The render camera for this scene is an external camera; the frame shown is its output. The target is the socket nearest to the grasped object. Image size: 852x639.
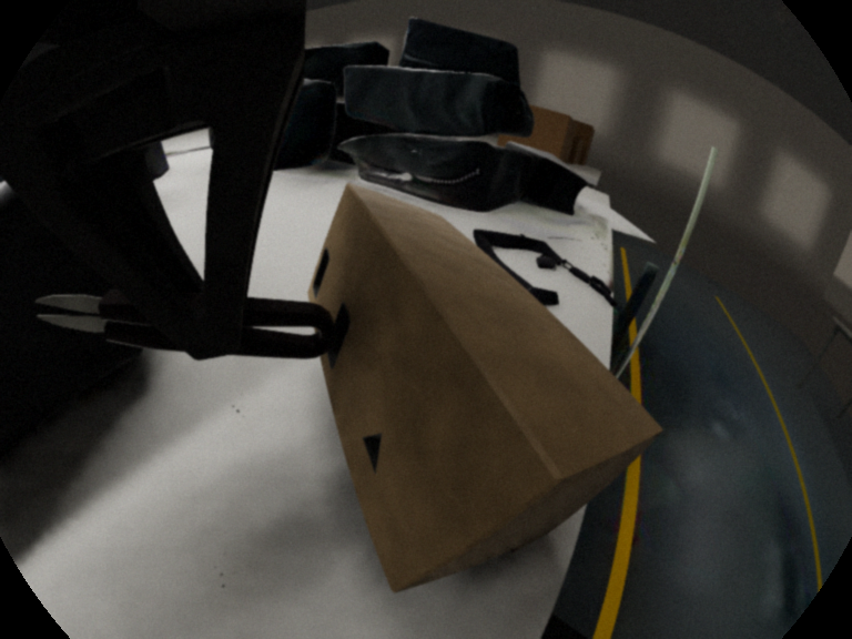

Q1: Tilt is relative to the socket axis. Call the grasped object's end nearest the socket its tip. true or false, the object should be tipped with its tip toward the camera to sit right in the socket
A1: false

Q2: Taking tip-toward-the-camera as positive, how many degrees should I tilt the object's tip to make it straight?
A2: -8 degrees

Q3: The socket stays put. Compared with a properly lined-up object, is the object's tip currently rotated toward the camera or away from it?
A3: The tip is rotated 8° toward the camera.

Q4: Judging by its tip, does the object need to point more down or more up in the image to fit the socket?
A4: down

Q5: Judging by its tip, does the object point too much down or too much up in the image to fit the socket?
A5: up

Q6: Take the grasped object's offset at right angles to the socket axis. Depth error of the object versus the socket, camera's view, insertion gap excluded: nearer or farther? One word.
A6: nearer

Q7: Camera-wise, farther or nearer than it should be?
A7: Nearer

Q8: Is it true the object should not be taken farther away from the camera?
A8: No

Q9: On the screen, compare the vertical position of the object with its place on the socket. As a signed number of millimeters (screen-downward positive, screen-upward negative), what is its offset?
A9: -0.8 mm
